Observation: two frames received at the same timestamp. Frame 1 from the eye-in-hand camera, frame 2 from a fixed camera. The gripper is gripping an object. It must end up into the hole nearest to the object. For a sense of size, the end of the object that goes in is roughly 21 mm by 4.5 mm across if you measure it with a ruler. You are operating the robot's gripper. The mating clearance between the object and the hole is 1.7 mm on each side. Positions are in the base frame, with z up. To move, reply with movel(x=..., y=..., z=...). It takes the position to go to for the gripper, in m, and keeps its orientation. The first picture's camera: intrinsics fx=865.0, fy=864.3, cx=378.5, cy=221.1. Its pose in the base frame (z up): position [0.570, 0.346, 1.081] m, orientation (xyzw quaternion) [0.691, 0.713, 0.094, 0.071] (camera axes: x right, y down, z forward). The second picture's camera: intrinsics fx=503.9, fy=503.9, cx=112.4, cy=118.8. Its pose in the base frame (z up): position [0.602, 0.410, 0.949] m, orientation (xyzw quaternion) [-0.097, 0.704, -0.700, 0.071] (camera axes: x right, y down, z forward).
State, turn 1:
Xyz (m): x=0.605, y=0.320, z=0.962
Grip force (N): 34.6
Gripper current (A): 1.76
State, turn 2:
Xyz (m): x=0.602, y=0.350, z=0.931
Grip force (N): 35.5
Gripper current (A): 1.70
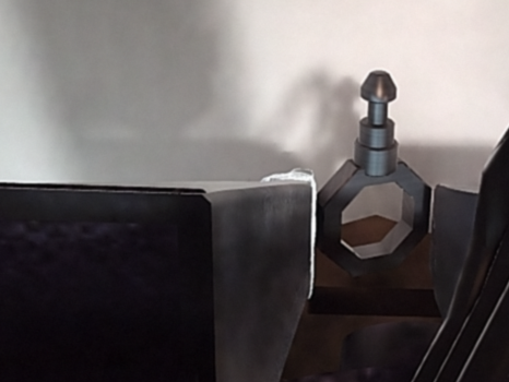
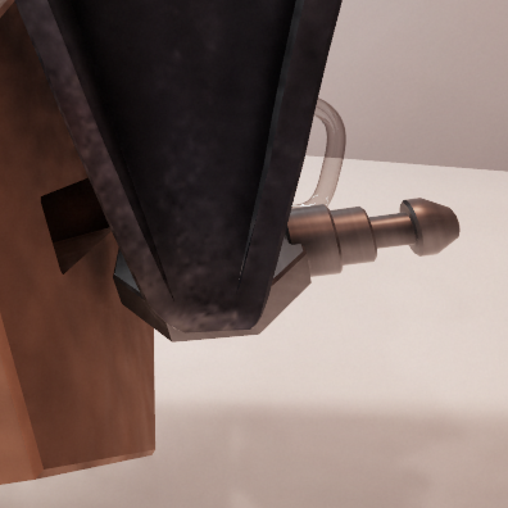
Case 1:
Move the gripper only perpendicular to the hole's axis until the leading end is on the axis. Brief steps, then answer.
Now at x=0.602, y=0.350, z=0.931
Move by x=0.002, y=0.001, z=0.007
x: 0.602 + 0.002 = 0.604
y: 0.350 + 0.001 = 0.351
z: 0.931 + 0.007 = 0.938
Answer: movel(x=0.604, y=0.351, z=0.938)
